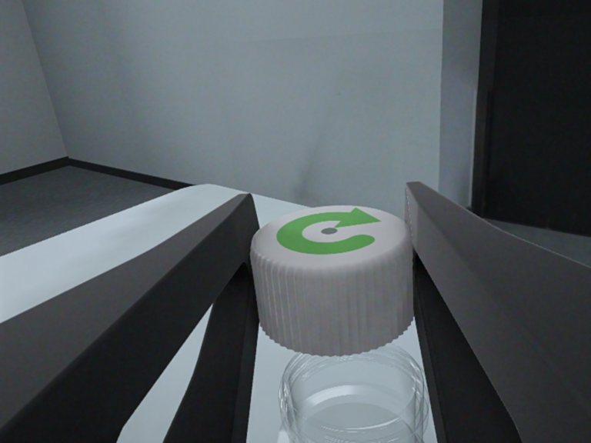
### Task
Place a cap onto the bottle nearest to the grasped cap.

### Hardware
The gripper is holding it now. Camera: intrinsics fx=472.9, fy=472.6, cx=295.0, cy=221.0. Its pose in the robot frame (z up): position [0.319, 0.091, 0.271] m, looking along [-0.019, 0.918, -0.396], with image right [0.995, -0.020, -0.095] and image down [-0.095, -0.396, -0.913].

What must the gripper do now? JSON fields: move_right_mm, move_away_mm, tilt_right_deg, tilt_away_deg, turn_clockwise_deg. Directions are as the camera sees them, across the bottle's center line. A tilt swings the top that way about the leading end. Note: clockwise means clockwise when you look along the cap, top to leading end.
{"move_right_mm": 2.2, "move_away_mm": -8.7, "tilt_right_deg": 0, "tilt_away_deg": -2, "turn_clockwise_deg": 0}

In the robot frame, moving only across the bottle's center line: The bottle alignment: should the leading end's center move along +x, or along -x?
+x

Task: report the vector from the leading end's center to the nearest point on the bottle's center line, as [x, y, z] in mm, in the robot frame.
[1.6, -8.8, 0.0]

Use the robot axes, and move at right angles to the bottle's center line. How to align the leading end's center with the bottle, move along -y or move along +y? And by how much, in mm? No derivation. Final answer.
9 mm -y

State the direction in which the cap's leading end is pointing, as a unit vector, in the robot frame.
[0.00, -0.03, -1.00]

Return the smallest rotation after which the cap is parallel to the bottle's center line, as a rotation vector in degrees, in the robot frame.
[2, 0, 0]

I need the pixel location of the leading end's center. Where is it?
(335, 307)

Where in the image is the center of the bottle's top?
(351, 376)

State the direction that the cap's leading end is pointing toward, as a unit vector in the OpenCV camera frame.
[0.10, 0.93, 0.36]

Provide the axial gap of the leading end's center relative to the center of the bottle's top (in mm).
10

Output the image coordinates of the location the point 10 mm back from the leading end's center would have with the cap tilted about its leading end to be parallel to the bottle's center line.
(332, 264)

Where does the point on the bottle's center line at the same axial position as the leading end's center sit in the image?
(348, 333)

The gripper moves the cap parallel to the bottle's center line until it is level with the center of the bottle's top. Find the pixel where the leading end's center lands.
(338, 347)
